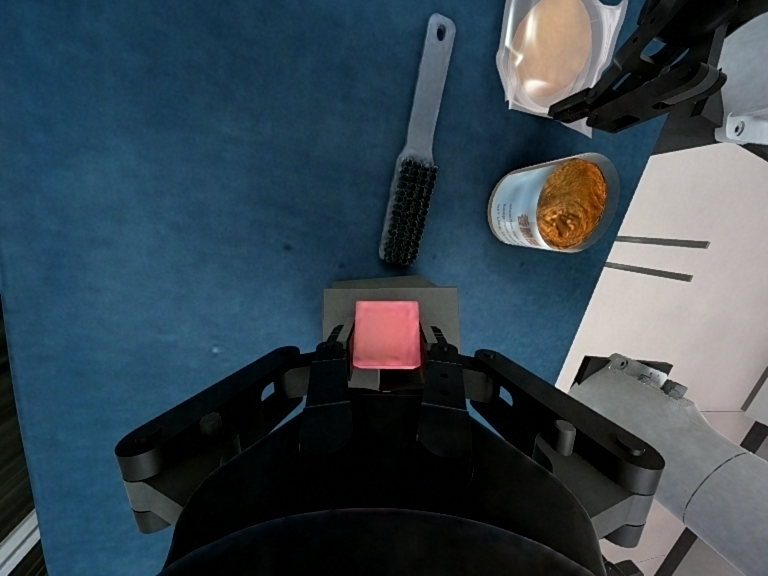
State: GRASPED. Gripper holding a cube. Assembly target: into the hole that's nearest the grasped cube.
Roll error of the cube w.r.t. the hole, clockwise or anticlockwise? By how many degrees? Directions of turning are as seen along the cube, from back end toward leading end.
Clockwise, 1.1°
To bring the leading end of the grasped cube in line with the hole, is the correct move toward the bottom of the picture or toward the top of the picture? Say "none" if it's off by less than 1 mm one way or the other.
Down
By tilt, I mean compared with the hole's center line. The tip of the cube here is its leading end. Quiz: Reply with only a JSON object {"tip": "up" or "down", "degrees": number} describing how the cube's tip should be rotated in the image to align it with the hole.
{"tip": "up", "degrees": 13.1}
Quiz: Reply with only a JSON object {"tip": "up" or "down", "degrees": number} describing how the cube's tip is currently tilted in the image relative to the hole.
{"tip": "down", "degrees": 13.1}
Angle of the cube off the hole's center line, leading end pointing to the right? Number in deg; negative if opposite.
-0.9
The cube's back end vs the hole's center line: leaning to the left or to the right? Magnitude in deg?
Right, 0.9°
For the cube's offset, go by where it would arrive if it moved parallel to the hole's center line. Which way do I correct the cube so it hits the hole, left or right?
right
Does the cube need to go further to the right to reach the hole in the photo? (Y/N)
Y
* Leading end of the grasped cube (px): (386, 341)
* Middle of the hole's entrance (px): (406, 360)
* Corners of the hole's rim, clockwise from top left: (377, 332), (434, 331), (436, 390), (378, 390)
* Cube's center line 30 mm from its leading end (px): (386, 333)
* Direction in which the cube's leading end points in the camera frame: [0.01, 0.35, 0.94]
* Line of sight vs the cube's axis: 8.2°
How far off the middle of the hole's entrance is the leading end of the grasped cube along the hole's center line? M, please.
Hard to tell from nearly end-on: roughly 0.0000 to 0.0130 m. A look from the side would help.
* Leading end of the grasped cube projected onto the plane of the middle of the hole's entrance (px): (386, 340)
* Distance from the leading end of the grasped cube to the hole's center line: 0.0196 m
